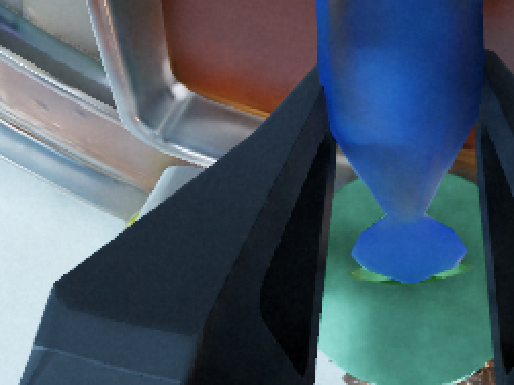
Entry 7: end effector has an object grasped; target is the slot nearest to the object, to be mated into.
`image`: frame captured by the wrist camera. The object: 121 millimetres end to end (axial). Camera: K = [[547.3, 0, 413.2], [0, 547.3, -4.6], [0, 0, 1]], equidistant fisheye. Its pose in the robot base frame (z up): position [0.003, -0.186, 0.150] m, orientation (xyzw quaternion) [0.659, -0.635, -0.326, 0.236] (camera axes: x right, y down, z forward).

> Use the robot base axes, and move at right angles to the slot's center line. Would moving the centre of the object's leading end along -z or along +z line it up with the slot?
-z

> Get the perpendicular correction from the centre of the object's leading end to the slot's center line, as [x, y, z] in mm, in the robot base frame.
[0.0, 0.9, -3.6]

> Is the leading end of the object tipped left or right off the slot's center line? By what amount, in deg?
0 degrees

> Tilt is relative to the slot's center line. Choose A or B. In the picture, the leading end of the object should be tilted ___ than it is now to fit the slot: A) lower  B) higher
B

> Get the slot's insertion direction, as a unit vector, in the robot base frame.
[-1.00, 0.00, 0.00]

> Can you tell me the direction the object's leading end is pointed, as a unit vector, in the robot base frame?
[-0.99, -0.01, 0.15]

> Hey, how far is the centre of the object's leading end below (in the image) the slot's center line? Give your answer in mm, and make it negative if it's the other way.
+3.7
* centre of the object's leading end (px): (410, 278)
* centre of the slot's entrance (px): (409, 272)
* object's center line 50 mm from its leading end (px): (407, 202)
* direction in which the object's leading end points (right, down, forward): [0.01, 0.79, 0.62]
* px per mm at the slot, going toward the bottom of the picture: 2.8

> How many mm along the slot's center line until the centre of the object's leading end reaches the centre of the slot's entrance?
Hard to tell when looking along the axis: about 0 to 10 mm. A side view would settle it.
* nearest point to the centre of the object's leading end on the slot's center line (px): (409, 267)
